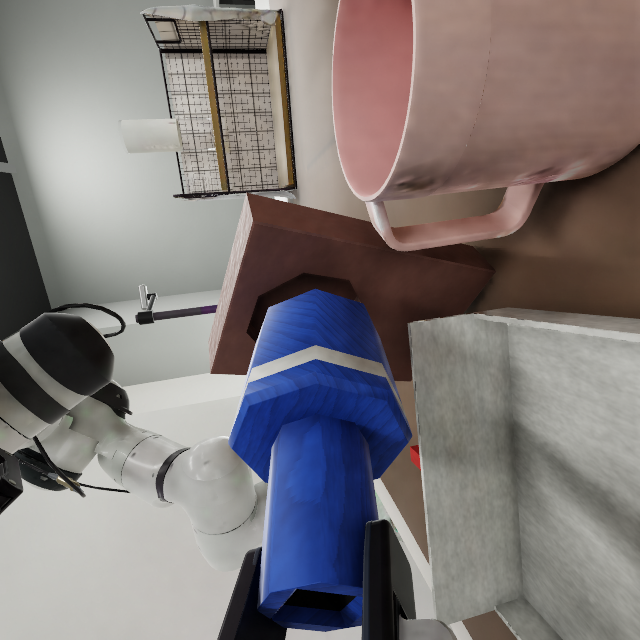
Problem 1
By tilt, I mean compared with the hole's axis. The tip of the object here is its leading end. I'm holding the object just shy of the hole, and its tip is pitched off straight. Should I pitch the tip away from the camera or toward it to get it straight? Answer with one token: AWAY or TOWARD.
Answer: TOWARD
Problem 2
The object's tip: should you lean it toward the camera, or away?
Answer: toward
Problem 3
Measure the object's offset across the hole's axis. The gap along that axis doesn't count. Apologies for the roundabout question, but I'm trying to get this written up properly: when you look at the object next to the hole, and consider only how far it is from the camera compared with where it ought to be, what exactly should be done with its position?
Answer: Move it farther from the camera
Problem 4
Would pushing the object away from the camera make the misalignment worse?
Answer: No
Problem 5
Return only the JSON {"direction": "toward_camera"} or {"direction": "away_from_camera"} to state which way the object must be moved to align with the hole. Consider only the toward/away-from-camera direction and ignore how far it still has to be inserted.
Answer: {"direction": "away_from_camera"}
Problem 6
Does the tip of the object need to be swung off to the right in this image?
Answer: No.
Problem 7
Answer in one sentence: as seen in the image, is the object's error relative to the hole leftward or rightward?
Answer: Its error is rightward.
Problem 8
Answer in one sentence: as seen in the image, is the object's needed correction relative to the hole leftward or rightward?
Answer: Its needed correction is leftward.
